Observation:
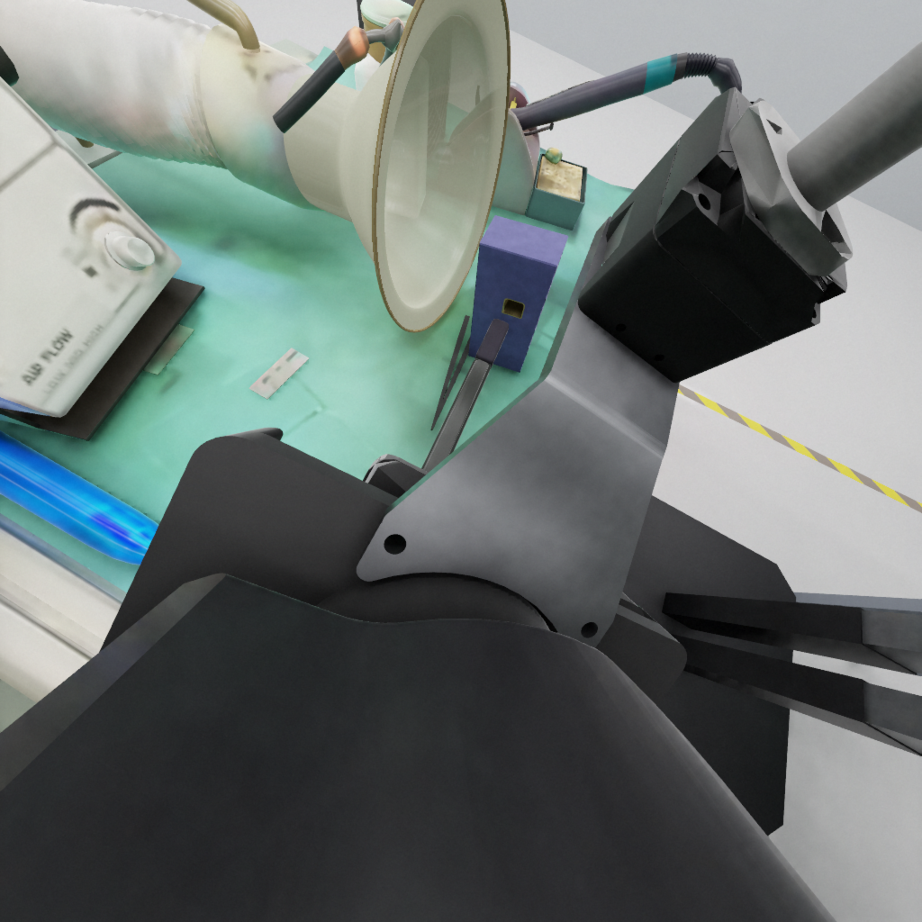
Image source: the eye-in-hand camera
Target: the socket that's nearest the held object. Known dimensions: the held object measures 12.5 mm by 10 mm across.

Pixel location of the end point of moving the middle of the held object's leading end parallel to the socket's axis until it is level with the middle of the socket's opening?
[510, 302]
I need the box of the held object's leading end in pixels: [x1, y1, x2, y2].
[491, 316, 510, 333]
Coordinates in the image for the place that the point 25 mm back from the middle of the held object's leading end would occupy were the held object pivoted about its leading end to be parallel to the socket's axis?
[489, 350]
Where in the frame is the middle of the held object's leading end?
[500, 325]
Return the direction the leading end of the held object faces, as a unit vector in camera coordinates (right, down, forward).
[0.37, -0.85, 0.38]
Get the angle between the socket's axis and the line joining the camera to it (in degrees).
40
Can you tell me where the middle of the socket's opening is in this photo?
[513, 308]
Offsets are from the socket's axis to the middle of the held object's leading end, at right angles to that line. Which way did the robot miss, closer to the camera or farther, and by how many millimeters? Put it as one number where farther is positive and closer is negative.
-3.8 mm
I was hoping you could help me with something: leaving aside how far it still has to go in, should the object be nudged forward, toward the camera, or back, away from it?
back
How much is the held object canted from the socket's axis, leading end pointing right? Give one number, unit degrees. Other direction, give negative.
+1
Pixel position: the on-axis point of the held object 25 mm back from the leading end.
[489, 350]
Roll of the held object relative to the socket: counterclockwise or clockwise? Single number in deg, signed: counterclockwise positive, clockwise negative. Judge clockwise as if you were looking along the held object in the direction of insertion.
-7
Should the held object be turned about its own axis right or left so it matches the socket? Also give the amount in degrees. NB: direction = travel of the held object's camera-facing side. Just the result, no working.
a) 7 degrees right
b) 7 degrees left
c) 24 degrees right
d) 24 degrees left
b
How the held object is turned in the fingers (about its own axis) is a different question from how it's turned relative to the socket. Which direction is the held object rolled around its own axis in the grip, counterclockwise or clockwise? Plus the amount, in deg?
14 degrees counterclockwise
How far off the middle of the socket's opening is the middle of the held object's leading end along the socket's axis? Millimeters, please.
24.3 mm
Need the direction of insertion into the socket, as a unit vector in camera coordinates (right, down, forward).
[0.35, -0.86, 0.37]
